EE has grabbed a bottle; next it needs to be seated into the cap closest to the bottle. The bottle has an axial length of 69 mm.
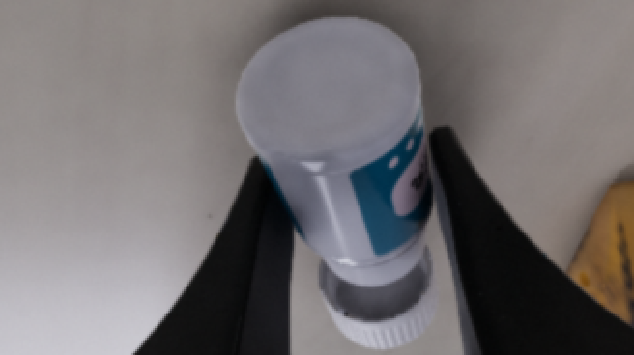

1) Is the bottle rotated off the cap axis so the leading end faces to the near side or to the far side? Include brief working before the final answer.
If it were straight, the bottle would be seen about 35° from end-on
It's seen about 28° from end-on
Its rear end leans 35 - 28 = 7° to the near side, so its leading end points to the far side
Final answer: far side
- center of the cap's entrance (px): (374, 267)
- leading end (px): (372, 234)
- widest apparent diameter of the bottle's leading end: 108 px
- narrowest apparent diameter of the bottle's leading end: 97 px
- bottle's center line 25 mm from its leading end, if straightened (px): (356, 179)
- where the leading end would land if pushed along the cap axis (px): (381, 266)
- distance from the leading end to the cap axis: 2.2 mm
